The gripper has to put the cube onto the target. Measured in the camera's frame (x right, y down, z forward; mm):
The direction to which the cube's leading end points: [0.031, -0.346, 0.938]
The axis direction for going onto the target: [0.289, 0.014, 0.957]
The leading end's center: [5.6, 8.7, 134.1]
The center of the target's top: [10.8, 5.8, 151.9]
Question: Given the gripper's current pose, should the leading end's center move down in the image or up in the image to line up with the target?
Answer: up

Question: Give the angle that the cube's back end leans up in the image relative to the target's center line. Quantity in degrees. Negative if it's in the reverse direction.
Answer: -21.1

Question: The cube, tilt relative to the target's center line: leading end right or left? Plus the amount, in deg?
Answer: left, 13.9 degrees
